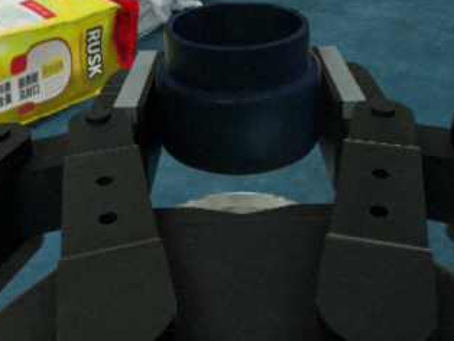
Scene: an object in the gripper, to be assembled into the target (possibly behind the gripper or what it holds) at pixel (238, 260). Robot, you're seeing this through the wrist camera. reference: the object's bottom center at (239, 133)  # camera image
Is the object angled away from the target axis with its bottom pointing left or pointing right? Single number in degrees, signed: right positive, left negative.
0

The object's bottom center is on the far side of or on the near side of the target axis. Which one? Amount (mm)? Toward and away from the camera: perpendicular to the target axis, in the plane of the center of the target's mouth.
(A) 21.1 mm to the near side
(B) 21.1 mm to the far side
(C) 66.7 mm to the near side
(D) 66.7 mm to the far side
B

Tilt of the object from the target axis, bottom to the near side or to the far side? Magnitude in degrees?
Far side, 1 deg

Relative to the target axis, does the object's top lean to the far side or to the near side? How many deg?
Near side, 1 deg

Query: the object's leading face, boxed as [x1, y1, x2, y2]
[161, 97, 318, 180]

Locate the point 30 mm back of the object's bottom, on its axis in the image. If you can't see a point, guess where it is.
(236, 25)

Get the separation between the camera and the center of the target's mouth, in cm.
14.6 cm

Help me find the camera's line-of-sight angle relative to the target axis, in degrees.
49 deg

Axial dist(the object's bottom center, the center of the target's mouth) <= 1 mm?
No

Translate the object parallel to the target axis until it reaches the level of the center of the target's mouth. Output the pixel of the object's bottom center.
(241, 204)

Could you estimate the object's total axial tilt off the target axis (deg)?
1 deg
